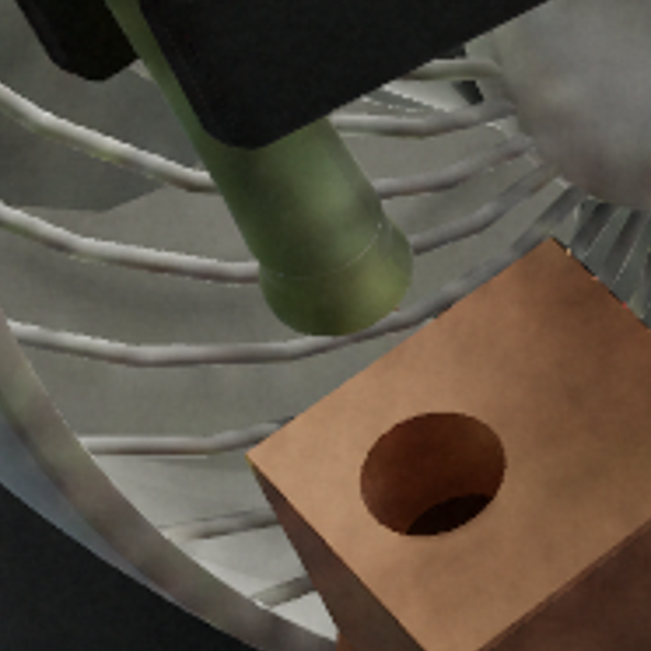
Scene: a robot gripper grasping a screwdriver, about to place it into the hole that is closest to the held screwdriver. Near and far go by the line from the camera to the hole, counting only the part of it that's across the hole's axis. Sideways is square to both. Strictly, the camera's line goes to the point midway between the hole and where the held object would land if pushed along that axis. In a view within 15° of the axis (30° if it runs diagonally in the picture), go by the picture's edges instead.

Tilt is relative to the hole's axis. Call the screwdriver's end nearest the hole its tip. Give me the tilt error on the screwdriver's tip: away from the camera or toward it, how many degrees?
Away from the camera, 3°
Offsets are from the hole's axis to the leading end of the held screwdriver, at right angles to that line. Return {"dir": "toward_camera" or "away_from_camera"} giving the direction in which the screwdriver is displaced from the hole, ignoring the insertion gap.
{"dir": "away_from_camera"}
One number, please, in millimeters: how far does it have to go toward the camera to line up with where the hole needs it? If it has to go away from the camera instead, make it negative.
+3.2 mm
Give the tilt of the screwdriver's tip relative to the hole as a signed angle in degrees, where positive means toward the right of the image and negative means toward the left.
+3°
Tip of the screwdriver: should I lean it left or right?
Left.
